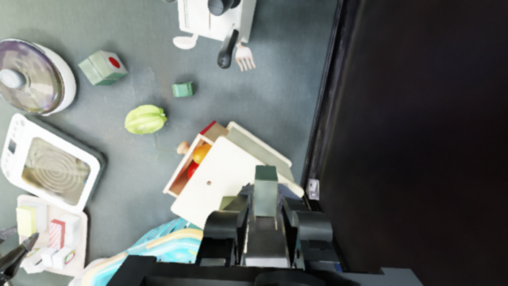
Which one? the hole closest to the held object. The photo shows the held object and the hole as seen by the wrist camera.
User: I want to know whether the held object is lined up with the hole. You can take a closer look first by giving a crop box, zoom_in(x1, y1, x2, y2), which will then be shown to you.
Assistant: zoom_in(220, 160, 330, 270)
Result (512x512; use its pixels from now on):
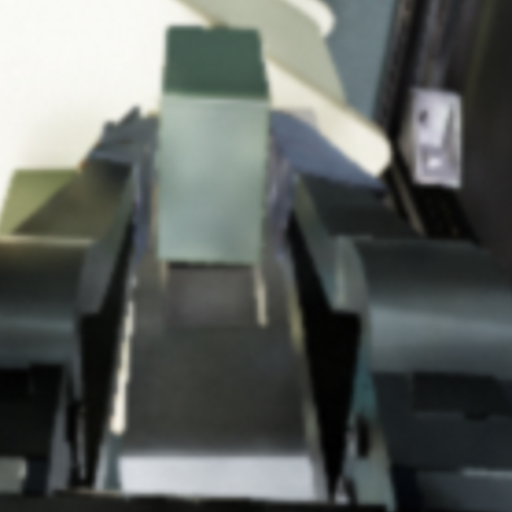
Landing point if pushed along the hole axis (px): (208, 284)
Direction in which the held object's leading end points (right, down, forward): [-0.02, 0.97, 0.25]
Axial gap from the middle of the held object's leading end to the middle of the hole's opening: 19.0 mm
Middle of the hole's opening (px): (210, 263)
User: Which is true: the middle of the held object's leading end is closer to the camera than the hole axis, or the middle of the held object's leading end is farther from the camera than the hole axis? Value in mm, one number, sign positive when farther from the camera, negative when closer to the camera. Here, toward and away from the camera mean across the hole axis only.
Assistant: -6.9
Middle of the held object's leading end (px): (207, 213)
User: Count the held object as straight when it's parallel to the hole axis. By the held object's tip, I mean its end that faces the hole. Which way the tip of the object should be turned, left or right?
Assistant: It should be turned to the right.
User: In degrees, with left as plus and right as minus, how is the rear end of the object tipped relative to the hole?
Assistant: -3°
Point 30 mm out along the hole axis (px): (208, 152)
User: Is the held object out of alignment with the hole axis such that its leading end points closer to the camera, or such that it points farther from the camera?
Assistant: Closer
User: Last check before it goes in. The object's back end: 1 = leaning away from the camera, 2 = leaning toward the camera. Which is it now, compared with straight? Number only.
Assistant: 1
